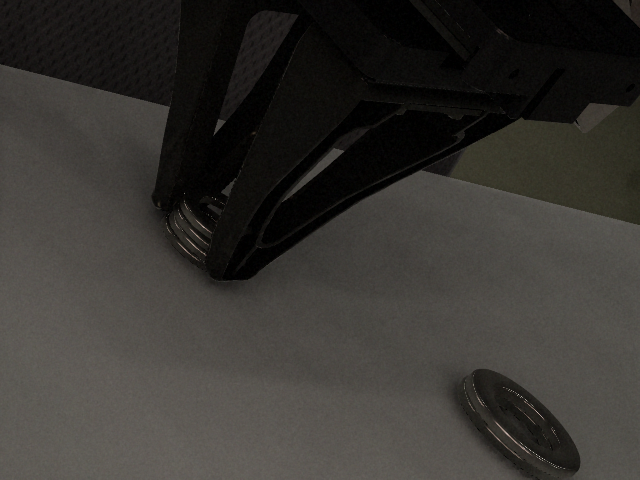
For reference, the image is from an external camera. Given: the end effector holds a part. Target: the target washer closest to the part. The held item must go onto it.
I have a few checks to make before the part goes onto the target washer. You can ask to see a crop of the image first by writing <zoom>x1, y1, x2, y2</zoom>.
<zoom>160, 170, 300, 310</zoom>
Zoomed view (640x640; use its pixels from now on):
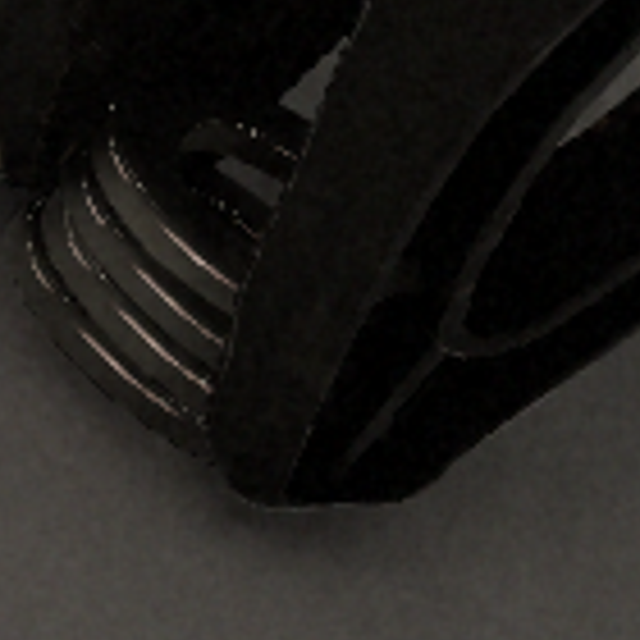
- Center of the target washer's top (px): (238, 258)
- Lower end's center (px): (256, 227)
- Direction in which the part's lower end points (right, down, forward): [-0.54, 0.72, 0.44]
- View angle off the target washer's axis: 70°
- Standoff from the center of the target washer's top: 2.0 mm
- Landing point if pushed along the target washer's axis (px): (232, 256)

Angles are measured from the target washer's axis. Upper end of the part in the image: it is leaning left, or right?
left

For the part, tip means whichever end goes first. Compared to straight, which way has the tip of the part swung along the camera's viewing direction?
Away from the camera
